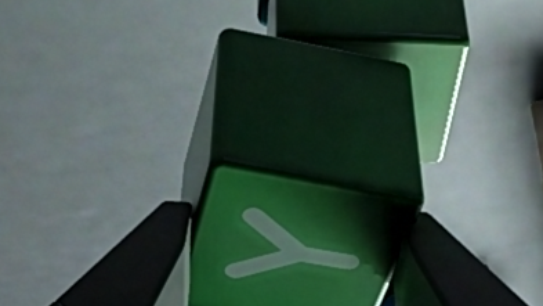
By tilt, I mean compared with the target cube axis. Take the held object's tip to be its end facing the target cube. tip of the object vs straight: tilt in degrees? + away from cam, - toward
+8°
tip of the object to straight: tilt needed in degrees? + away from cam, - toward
-8°
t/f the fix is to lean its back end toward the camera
false
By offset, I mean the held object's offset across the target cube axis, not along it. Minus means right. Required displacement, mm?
-10.9 mm
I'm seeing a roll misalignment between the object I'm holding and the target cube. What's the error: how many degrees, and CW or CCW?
10° CW
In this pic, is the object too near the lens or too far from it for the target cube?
Too near
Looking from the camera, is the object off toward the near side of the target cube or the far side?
Near side
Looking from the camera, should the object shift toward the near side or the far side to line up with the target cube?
Far side
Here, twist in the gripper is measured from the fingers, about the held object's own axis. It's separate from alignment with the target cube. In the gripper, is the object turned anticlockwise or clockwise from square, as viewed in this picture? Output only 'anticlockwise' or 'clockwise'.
clockwise
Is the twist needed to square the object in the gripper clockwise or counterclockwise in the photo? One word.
counterclockwise
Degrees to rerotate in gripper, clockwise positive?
-11°
